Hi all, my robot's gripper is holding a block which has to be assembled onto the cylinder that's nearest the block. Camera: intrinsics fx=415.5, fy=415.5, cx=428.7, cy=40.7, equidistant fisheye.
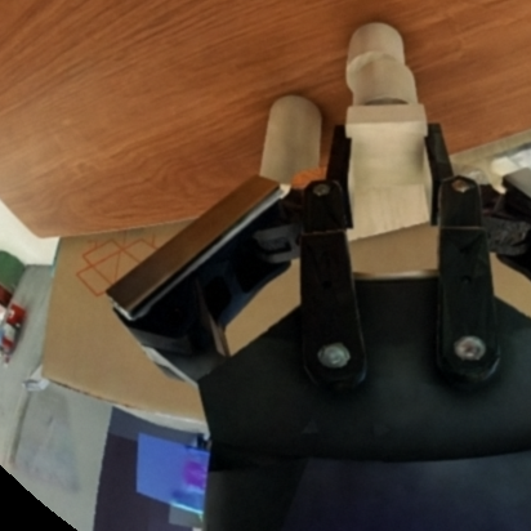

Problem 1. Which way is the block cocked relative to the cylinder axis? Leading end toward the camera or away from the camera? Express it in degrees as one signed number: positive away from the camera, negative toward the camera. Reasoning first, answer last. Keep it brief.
If it were straight, the block would be seen about 42° from end-on
It's seen about 31° from end-on
Its tail end leans 42 - 31 = 11° toward the camera, so its leading end points away from the camera
Answer: +11

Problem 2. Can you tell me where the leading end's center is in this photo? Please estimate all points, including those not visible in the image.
[387, 136]

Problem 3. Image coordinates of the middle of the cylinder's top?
[386, 124]

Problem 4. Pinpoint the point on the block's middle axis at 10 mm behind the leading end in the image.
[387, 149]

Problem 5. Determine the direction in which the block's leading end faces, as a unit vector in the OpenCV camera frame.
[-0.11, -0.31, 0.94]

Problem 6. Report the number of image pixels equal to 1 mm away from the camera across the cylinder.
1.8

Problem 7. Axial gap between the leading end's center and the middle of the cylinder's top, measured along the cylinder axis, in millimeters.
7.5 mm

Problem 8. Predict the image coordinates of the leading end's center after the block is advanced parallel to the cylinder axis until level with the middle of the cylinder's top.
[386, 124]

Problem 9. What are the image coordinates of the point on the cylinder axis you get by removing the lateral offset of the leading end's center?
[386, 136]

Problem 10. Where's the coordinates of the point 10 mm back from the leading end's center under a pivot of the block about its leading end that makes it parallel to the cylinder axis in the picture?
[387, 153]
